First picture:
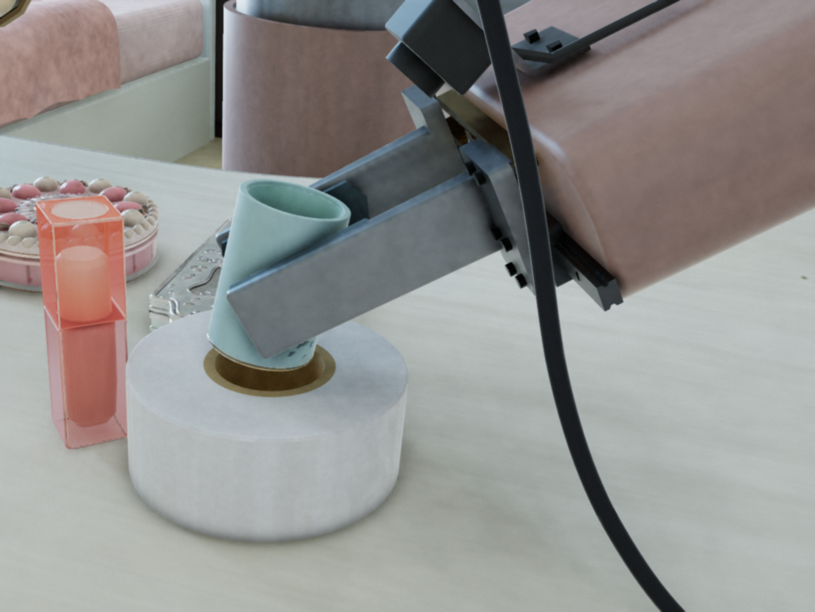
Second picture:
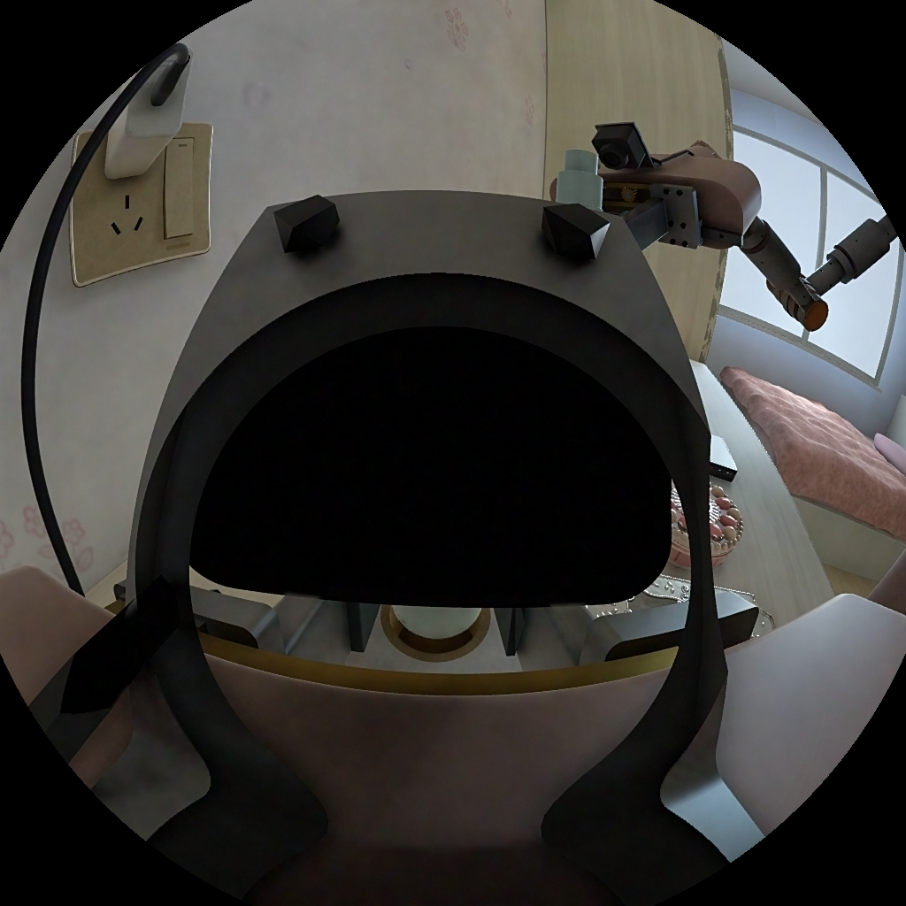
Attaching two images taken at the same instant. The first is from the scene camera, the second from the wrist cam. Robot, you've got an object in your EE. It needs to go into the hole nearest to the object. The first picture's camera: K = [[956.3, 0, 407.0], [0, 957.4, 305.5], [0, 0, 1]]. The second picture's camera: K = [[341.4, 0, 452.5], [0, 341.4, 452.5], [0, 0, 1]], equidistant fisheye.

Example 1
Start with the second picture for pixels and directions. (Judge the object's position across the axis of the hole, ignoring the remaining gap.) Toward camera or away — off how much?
3.2 mm away from the camera.
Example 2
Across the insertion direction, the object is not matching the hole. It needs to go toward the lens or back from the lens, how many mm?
Toward the lens, 3.2 mm.
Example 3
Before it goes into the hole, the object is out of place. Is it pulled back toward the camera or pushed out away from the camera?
Pushed out
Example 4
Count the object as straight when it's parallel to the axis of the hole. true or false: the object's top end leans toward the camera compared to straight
true
